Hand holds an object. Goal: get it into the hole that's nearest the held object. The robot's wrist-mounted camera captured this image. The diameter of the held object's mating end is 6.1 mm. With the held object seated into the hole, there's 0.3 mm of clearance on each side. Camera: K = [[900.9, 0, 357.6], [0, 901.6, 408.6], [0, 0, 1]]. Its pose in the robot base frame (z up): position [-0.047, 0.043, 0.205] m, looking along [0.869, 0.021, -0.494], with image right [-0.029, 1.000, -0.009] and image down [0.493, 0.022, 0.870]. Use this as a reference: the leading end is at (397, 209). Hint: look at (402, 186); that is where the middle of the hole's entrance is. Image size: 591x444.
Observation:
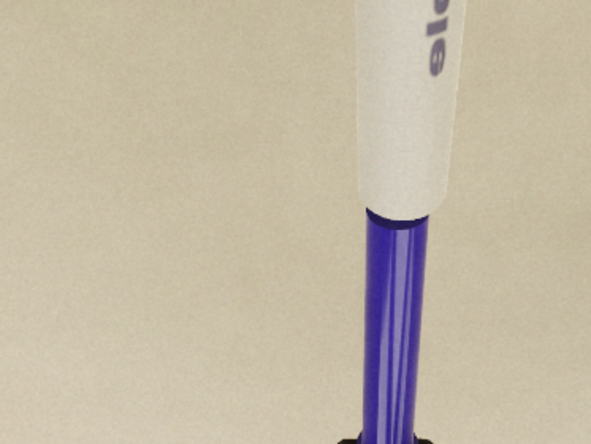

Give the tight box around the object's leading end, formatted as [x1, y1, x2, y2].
[365, 189, 429, 230]
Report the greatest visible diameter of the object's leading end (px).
64
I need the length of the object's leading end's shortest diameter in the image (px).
40
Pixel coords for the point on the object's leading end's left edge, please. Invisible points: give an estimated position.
(365, 208)
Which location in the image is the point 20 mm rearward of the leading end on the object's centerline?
(391, 354)
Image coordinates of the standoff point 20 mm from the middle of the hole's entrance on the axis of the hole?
(396, 315)
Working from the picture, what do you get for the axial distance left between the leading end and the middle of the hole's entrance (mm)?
2
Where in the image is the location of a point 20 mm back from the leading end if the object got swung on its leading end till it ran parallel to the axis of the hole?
(392, 331)
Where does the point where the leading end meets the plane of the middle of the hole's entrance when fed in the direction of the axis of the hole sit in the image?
(398, 191)
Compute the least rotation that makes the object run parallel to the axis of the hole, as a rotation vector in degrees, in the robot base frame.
[0, 9, 1]
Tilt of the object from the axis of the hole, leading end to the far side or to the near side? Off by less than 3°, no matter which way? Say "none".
far side
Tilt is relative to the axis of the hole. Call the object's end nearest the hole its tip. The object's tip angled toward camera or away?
away
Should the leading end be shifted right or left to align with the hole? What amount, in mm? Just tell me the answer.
0 mm
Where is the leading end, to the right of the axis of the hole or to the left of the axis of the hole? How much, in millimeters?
0 mm
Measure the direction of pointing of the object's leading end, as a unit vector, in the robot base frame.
[-0.99, -0.03, -0.17]
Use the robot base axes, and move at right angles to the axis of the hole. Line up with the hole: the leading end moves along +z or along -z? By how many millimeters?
1 mm -z
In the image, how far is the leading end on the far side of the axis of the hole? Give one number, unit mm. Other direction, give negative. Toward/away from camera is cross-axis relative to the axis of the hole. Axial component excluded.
-1
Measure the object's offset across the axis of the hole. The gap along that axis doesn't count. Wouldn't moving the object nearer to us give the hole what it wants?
No
